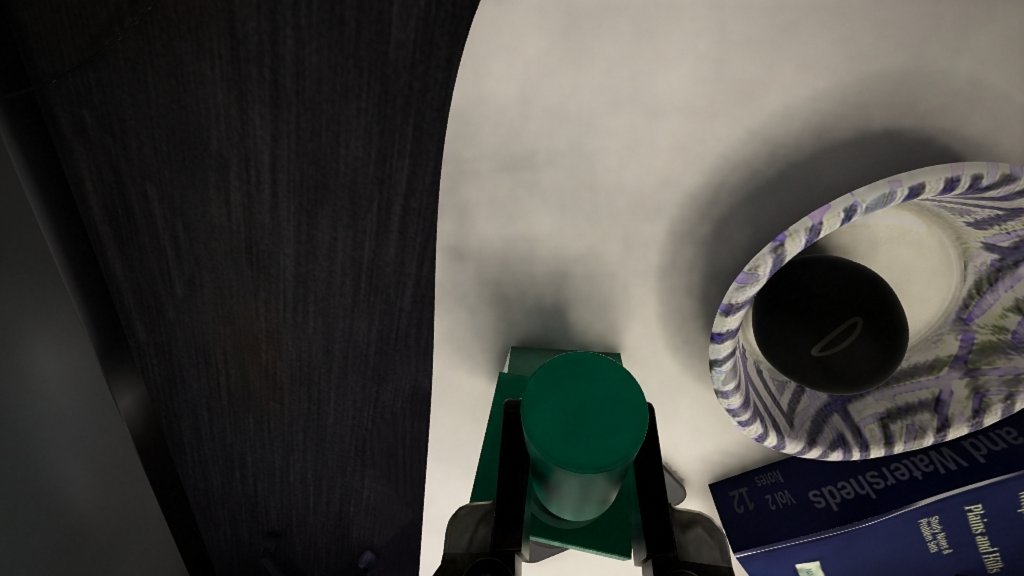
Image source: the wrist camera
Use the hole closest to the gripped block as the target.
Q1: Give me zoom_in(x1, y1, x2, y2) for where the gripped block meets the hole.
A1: zoom_in(460, 326, 710, 576)
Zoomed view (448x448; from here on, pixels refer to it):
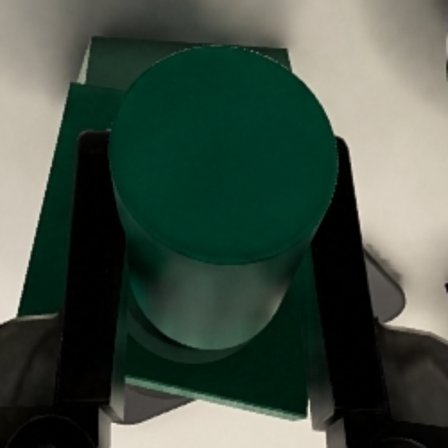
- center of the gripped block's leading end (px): x=205, y=263
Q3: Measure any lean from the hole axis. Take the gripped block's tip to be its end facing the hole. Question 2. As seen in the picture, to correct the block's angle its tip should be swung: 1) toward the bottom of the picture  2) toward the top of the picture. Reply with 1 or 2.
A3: 2
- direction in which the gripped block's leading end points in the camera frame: [0.08, 0.60, 0.80]
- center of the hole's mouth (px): x=189, y=266
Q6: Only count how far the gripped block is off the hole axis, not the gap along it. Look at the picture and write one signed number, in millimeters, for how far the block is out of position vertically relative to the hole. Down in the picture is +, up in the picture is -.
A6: +4.7 mm
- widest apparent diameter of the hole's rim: 158 px
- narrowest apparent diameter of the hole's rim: 145 px
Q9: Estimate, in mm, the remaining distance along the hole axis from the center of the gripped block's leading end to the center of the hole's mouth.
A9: Hard to tell from nearly end-on: about 26 to 46 mm. A side view would settle it.
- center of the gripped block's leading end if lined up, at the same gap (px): x=190, y=236
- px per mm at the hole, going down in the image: 4.9
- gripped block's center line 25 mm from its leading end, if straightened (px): x=209, y=232
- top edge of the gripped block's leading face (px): x=199, y=185
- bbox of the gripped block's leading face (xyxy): [127, 185, 284, 350]
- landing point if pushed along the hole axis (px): x=202, y=289
